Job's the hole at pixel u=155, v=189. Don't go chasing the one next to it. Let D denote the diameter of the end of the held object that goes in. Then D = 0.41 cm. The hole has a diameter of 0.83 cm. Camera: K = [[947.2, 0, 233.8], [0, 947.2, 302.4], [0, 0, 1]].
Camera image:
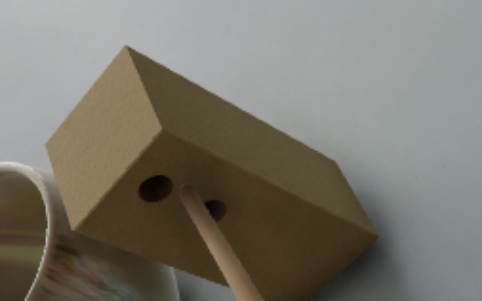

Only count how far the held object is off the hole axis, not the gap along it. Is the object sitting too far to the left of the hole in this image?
No
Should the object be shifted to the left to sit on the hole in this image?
Yes
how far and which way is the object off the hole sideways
6.1 mm right
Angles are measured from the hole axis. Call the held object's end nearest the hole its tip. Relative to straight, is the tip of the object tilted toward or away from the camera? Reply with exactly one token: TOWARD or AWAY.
AWAY
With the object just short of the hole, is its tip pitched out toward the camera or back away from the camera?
Back away from the camera
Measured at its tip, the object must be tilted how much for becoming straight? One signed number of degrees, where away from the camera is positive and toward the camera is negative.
-6°
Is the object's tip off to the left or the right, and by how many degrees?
The left, 4°
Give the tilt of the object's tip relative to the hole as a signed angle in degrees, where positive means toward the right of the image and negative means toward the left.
-4°
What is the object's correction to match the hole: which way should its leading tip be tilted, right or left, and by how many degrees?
Right, 4 degrees
